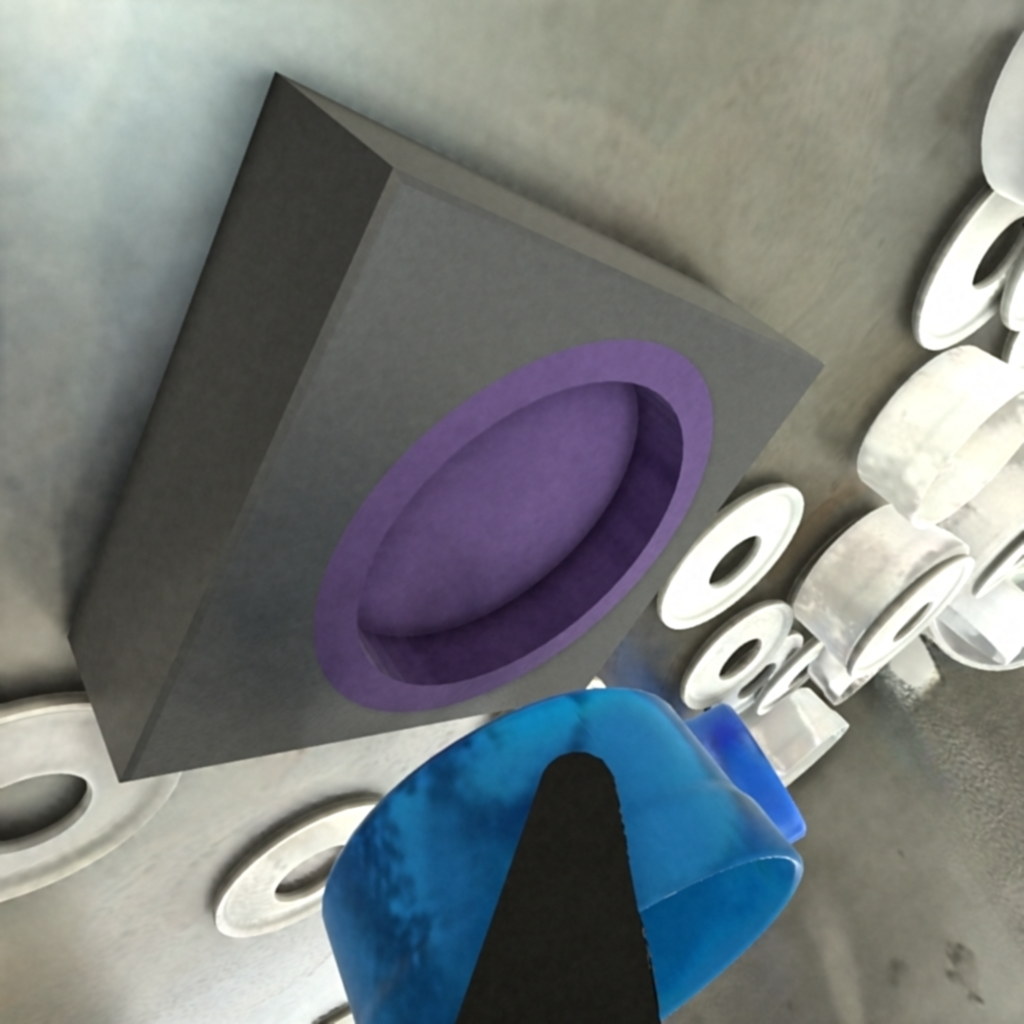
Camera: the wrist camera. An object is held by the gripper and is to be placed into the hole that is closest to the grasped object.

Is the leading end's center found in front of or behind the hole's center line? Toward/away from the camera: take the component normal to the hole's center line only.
behind
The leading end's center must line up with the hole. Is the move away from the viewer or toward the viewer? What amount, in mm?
10 mm toward
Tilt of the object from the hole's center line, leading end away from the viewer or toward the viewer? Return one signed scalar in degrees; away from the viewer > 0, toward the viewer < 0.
6
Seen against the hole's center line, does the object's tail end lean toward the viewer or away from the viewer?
toward
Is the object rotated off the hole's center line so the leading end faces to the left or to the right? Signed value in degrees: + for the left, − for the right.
-4
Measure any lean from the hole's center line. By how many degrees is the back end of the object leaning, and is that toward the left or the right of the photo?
4°, toward the left.
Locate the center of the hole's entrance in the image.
(533, 548)
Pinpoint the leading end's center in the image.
(506, 812)
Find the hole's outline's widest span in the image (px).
395
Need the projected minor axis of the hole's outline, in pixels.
206
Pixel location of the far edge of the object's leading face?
(558, 858)
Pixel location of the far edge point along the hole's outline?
(573, 623)
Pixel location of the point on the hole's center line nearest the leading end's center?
(642, 671)
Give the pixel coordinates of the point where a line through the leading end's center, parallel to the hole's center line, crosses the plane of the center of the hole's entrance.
(417, 679)
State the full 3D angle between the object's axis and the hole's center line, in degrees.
7
